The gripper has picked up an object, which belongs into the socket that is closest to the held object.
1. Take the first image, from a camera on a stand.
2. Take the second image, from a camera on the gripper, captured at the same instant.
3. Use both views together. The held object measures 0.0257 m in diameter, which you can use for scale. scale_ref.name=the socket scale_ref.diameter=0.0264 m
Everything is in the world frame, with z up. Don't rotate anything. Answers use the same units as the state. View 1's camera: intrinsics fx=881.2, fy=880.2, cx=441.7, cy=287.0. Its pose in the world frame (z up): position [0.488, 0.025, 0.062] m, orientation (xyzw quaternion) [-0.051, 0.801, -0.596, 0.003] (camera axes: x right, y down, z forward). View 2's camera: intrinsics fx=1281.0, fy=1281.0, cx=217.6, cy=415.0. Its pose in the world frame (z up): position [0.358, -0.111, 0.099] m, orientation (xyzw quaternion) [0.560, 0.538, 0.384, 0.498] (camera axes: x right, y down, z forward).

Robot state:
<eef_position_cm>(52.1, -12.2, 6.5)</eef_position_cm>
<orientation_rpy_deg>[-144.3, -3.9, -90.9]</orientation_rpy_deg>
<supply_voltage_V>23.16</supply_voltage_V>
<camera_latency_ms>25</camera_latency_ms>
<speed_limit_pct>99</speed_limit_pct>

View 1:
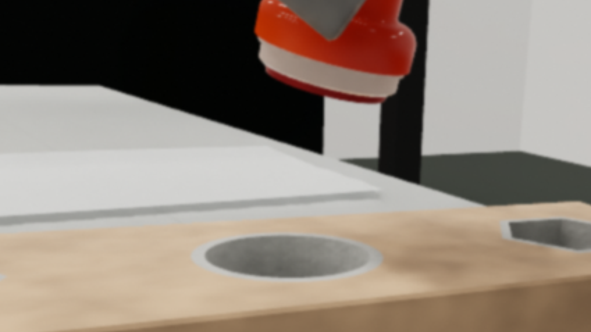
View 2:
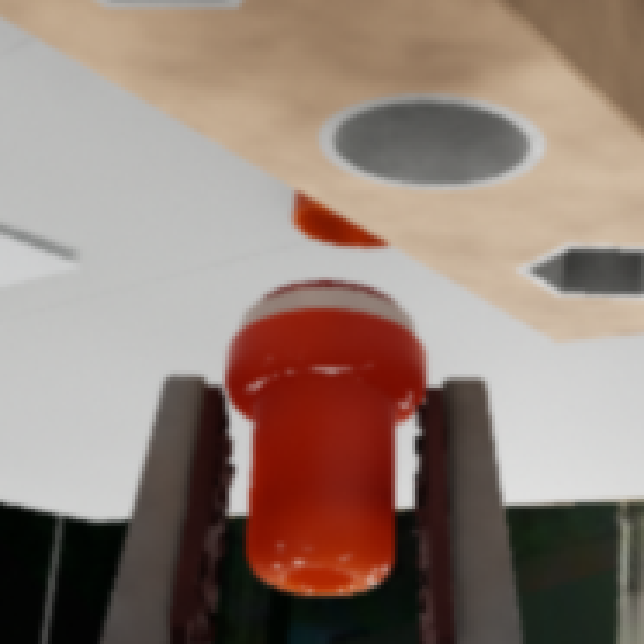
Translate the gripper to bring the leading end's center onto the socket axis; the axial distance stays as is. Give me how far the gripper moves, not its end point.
(0.3, 1.2, 0.0)
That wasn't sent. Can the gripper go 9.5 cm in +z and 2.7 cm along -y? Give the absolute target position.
(52.1, -14.9, 16.0)
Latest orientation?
[-144.3, -3.9, -90.9]
